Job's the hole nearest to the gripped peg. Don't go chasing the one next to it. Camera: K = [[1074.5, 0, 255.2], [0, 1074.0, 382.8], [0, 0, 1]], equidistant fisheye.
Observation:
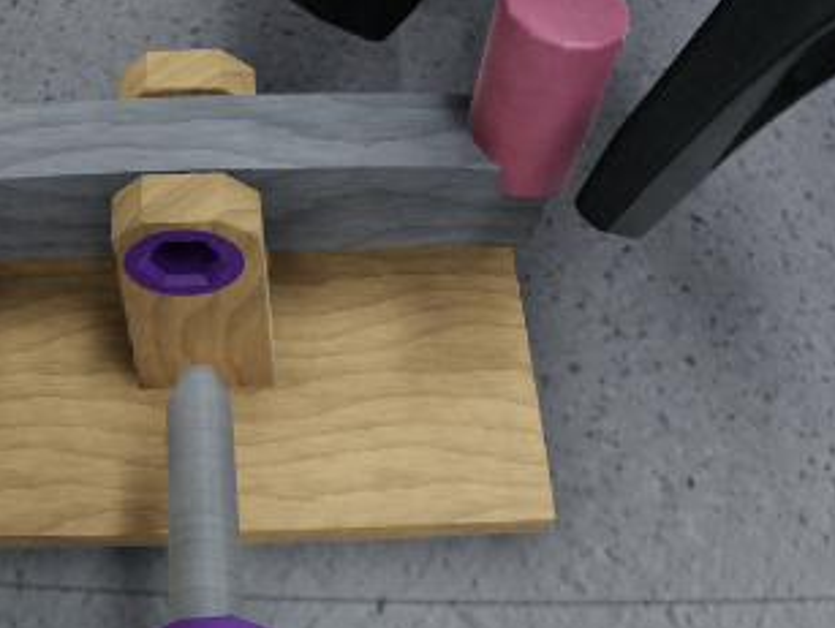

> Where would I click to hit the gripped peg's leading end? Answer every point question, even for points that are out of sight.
(198, 373)

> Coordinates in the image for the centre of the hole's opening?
(184, 262)

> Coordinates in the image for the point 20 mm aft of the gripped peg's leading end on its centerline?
(203, 512)

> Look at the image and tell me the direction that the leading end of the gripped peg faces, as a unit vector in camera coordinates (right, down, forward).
[-0.06, -0.79, 0.61]

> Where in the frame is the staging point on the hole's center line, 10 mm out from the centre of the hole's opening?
(184, 324)

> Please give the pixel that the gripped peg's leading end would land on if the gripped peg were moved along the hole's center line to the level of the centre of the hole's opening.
(197, 229)

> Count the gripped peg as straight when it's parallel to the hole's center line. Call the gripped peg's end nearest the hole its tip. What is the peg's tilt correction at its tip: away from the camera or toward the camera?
The tip needs 11° toward the camera.

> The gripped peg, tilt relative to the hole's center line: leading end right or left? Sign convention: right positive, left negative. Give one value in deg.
-1

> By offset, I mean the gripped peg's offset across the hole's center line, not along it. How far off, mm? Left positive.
-1.8 mm

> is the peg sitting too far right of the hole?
yes

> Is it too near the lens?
Yes

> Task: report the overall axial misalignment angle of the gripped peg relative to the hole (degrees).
11
